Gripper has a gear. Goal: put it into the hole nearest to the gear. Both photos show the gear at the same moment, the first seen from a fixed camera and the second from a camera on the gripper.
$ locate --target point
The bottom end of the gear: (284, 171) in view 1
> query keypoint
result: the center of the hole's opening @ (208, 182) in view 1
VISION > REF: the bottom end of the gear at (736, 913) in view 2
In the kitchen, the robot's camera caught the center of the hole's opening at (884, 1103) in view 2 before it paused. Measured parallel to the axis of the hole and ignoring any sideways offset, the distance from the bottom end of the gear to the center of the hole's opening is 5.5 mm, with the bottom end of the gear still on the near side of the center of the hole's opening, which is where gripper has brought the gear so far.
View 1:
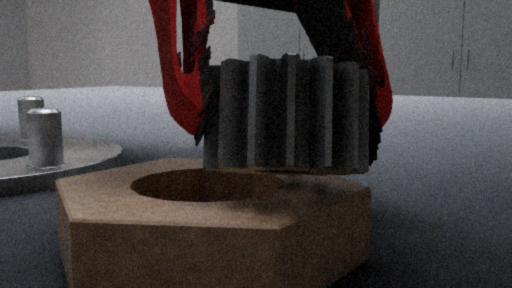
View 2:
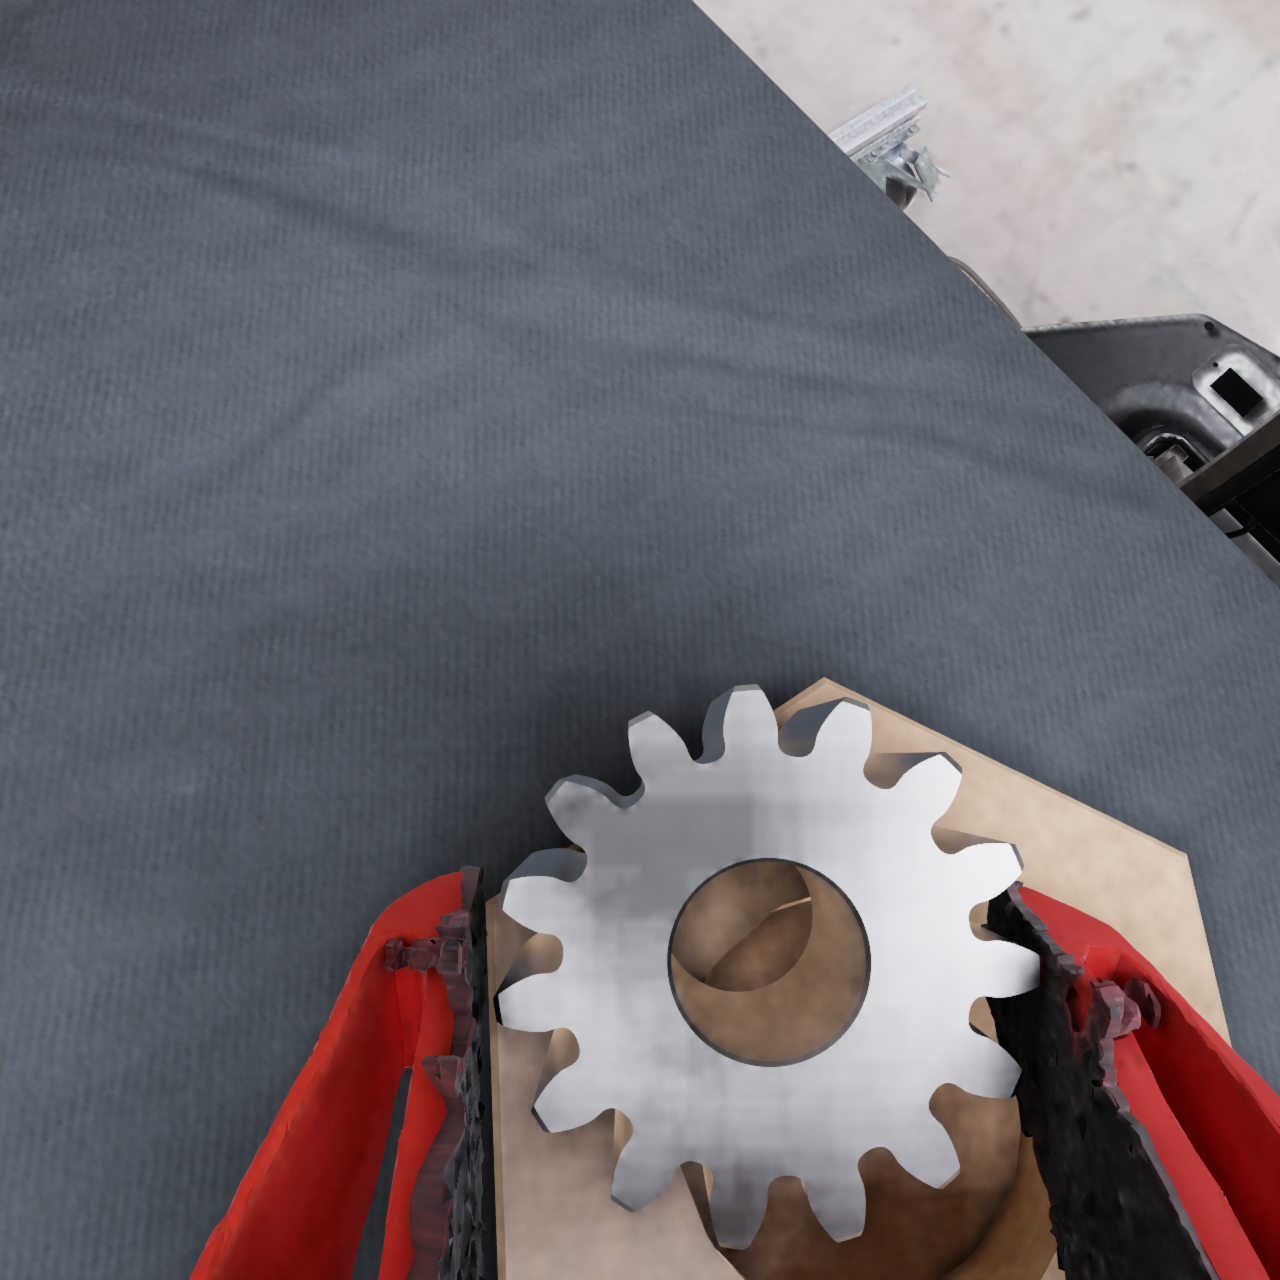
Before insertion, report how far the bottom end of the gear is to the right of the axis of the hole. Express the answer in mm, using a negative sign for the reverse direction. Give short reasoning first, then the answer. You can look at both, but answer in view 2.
Leading end at (736, 913), hole at (884, 1103)
Gap along the axis ≈ 5.5 mm
Pushed straight in, it lands at (726, 918)
Its miss has a component of 149.2 px to the left
Scale that way ≈ 9.56 px/mm
Offset = 149.2 / 9.56 = 15.6 mm
=> -15.6
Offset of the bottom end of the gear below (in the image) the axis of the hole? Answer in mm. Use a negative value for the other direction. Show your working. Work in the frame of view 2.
Leading end at (736, 913), hole at (884, 1103)
Gap along the axis ≈ 5.5 mm
Pushed straight in, it lands at (726, 918)
Its miss has a component of 184.8 px toward the top of the picture
Scale that way ≈ 10.32 px/mm
Offset = 184.8 / 10.32 = 17.9 mm
=> -17.9
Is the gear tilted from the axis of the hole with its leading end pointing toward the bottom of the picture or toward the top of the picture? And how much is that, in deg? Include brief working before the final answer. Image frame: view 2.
Leading end at (736, 913)
20 mm back along its center line: (760, 948)
If it were straight, that would be at (784, 891)
The difference has a component of 56.2 px toward the bottom of the picture
At about 12.56 px/mm, that's 56.2 / 12.56 = 4.5 mm
Its back end leans asin(4.5 / 20) = 13° that way, so its leading end points toward the top of the picture
=> up, 13°
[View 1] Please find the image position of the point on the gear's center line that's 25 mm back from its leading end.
(286, 76)
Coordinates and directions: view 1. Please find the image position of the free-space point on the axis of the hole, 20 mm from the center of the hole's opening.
(207, 111)
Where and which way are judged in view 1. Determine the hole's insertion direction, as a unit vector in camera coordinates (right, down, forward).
[0.00, 0.99, 0.15]
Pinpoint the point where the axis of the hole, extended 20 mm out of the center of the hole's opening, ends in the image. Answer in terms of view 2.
(961, 1120)
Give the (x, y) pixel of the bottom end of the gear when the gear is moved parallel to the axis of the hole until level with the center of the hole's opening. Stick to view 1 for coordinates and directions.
(284, 192)
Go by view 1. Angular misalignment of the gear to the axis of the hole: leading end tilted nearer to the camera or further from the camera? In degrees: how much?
nearer, 14°
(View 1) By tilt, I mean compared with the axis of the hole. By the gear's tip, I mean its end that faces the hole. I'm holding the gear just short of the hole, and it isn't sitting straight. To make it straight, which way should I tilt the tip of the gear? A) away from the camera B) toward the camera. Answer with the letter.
A
